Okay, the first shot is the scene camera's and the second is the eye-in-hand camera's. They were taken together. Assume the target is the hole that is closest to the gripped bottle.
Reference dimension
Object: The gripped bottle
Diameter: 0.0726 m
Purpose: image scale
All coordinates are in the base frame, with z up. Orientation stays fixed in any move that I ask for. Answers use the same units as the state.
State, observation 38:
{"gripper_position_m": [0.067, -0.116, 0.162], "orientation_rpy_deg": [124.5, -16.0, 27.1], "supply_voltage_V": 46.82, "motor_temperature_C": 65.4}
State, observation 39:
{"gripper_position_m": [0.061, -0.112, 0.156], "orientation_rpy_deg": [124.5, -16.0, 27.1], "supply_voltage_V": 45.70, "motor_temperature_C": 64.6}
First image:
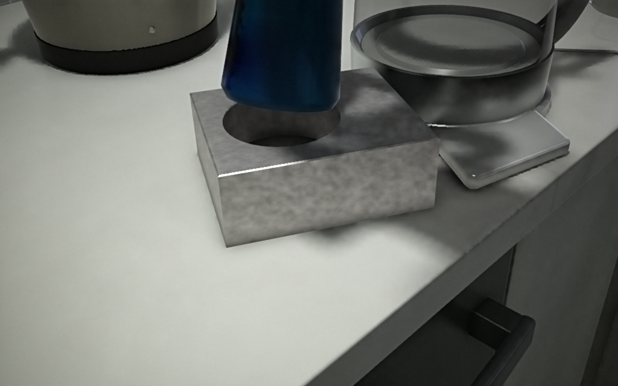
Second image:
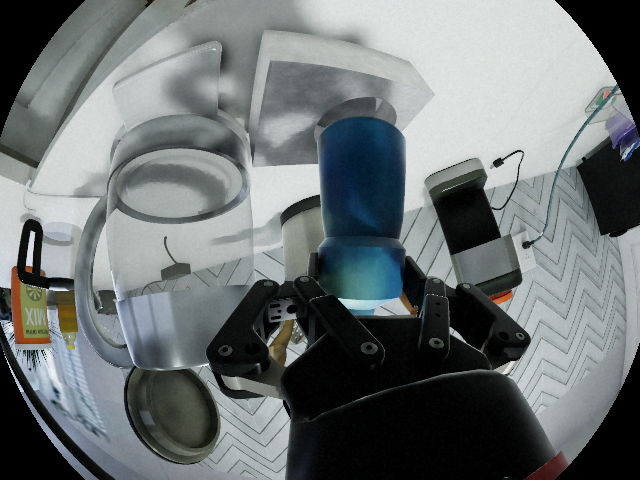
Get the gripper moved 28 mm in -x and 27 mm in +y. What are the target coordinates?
[0.033, -0.085, 0.156]
